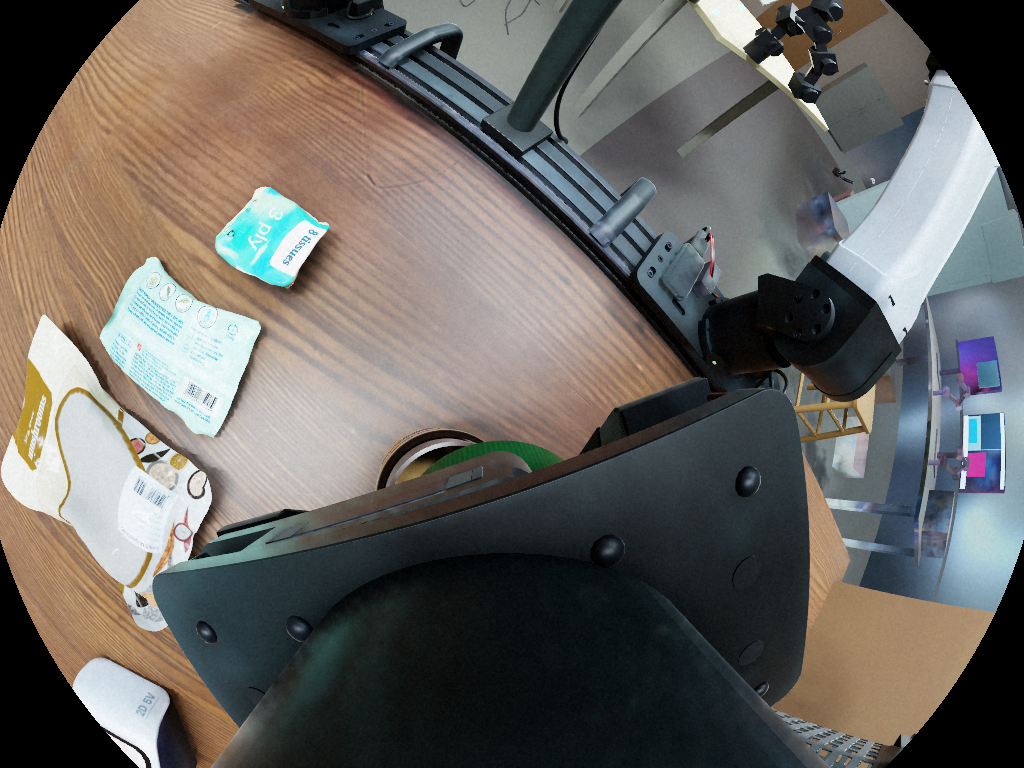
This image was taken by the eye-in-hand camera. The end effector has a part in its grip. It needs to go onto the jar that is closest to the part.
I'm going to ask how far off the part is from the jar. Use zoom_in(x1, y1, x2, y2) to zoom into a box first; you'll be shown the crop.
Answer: zoom_in(350, 360, 660, 670)
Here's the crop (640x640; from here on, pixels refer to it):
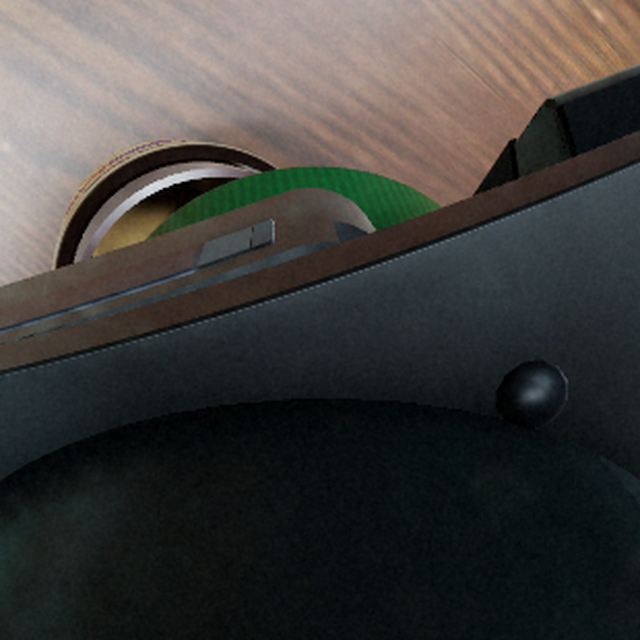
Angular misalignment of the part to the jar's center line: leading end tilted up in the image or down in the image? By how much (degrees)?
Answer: Up, 20°
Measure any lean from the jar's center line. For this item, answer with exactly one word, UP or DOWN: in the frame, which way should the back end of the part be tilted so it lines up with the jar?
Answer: UP
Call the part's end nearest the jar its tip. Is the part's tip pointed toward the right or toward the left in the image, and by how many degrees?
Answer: Toward the right, 10°
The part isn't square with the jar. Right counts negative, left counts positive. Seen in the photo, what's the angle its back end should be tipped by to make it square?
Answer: -10°
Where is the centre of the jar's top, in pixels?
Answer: x=219, y=314
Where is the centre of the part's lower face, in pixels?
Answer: x=306, y=342
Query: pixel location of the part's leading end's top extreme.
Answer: x=314, y=165
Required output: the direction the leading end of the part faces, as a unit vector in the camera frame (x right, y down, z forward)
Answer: [-0.15, -0.25, 0.96]
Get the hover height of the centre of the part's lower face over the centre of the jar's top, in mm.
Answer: 23.2 mm
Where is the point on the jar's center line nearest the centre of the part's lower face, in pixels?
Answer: x=245, y=347
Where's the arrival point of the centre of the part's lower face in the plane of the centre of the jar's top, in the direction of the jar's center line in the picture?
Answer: x=272, y=311
